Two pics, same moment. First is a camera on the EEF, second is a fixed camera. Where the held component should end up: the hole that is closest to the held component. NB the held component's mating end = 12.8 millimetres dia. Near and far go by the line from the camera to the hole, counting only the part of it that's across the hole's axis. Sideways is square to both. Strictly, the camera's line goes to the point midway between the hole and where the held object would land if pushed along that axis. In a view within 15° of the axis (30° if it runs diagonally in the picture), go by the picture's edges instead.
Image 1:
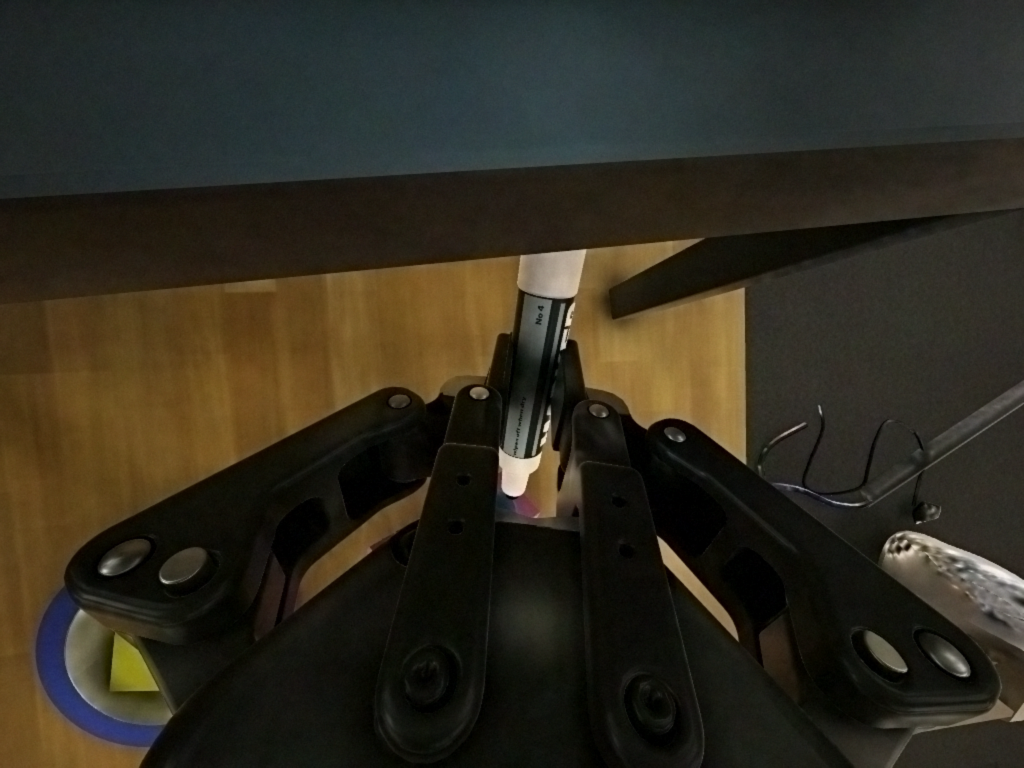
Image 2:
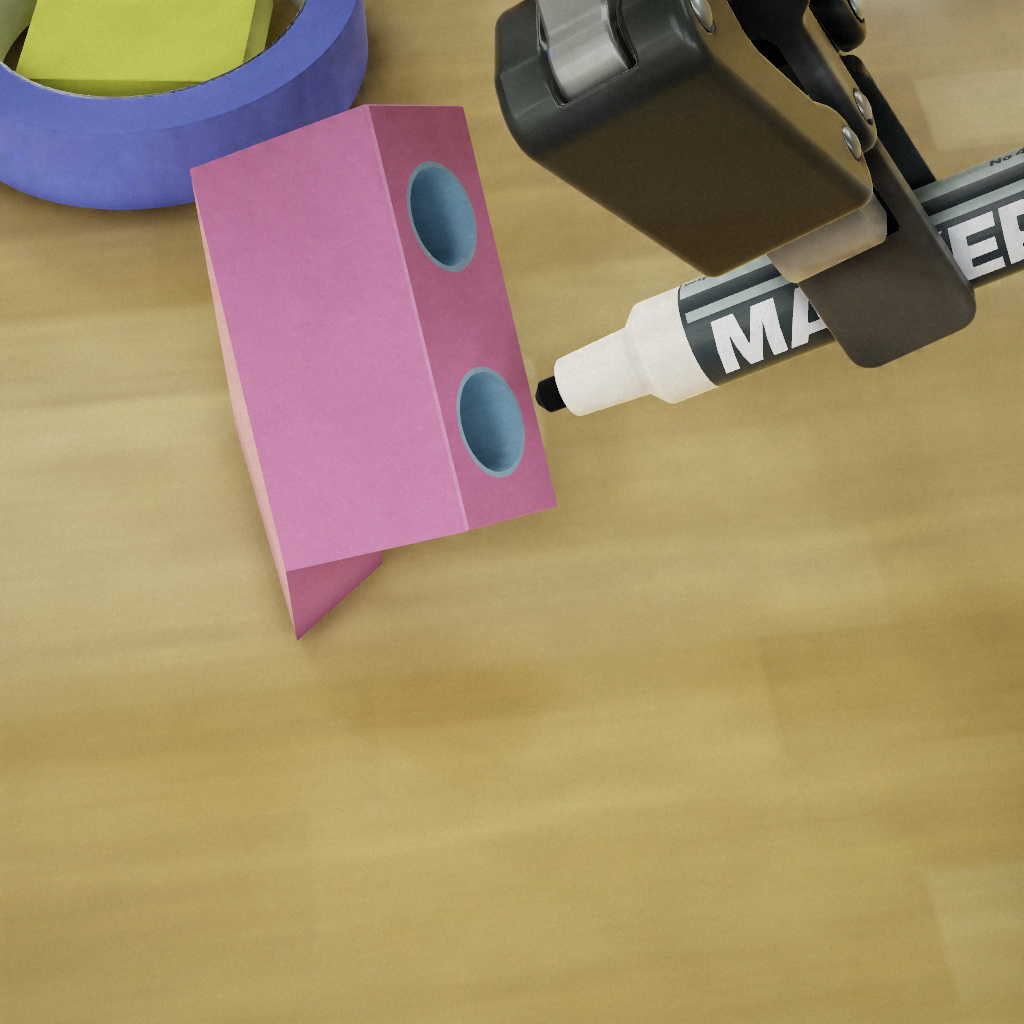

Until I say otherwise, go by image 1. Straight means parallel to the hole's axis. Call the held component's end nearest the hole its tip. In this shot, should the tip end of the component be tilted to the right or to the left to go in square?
It should be tilted to the left.

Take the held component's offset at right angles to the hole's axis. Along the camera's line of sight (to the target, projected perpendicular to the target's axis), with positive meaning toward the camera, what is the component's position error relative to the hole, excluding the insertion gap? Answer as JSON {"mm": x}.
{"mm": 3}

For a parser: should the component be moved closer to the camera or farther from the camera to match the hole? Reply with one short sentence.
It should be moved farther from the camera.

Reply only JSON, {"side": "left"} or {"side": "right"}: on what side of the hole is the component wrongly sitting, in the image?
{"side": "right"}

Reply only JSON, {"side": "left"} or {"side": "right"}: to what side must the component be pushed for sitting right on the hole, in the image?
{"side": "left"}

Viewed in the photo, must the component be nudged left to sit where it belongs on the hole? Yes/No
Yes
